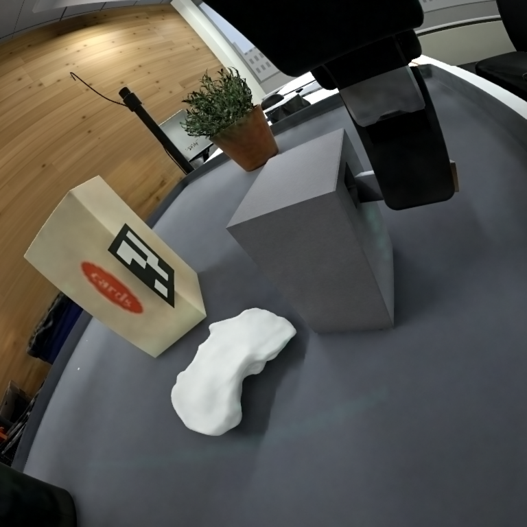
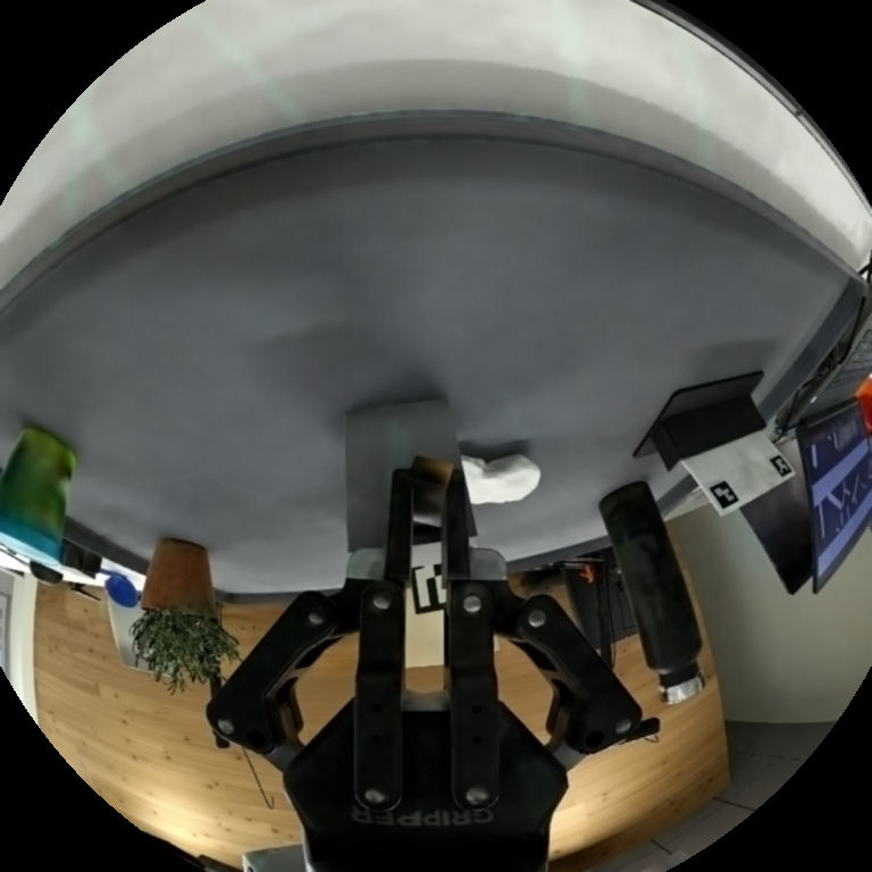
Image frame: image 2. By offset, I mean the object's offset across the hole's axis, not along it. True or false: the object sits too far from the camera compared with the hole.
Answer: True
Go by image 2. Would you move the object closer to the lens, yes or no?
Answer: Yes
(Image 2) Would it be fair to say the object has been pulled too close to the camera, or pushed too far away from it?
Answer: pushed
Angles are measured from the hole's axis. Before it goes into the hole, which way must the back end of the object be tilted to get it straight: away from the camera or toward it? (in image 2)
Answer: The back end must be tilted 6° toward the camera.
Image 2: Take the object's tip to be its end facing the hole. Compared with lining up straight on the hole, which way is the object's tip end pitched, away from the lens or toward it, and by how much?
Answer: Toward the lens, 6°
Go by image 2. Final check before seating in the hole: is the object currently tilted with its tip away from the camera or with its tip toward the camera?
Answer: It is tilted with its tip 6° toward the camera.
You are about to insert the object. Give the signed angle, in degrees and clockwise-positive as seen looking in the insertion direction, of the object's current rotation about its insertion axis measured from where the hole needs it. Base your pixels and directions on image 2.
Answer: +23°
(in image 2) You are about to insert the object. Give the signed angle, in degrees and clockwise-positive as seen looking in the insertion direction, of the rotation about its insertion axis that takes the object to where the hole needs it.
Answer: -23°
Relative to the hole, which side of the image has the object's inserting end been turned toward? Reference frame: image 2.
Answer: Left
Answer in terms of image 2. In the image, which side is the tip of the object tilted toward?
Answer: Left
